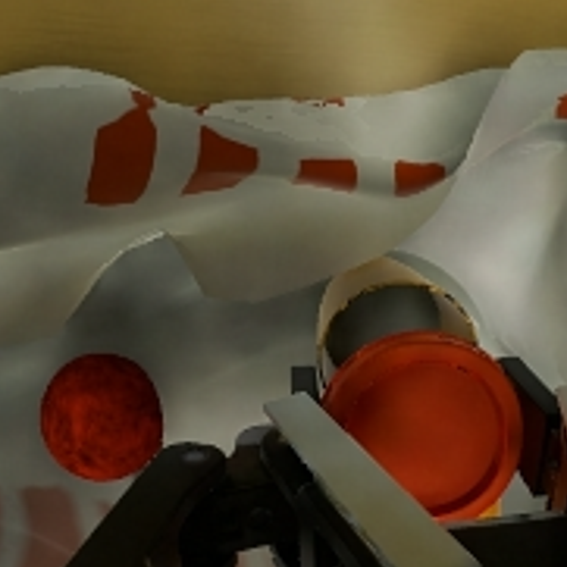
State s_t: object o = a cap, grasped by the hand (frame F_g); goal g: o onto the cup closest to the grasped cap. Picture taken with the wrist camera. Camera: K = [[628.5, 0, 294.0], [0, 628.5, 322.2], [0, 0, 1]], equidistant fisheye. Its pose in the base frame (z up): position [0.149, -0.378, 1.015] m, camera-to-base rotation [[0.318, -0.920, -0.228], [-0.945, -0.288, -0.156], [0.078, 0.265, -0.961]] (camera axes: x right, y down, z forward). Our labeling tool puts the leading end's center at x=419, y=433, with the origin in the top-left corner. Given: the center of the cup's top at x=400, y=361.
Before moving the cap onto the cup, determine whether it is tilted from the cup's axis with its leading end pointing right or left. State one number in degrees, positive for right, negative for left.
2

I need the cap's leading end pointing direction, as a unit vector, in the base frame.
[-0.11, -0.07, -0.99]

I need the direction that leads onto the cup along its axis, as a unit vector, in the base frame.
[0.00, 0.00, -1.00]

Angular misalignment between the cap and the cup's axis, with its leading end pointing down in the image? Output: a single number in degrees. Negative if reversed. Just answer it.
7

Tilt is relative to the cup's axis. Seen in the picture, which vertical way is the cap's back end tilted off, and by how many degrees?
Up, 7°

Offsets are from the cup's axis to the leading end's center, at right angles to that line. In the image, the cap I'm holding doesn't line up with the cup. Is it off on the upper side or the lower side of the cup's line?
lower

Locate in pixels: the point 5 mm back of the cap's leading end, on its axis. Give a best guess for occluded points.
x=424, y=440

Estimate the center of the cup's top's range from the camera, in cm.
17.3 cm

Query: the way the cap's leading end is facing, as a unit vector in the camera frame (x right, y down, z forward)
[-0.04, -0.14, 0.99]

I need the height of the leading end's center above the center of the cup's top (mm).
22.3 mm

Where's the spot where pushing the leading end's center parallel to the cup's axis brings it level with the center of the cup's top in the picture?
x=399, y=399

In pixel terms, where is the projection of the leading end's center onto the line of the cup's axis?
x=422, y=390
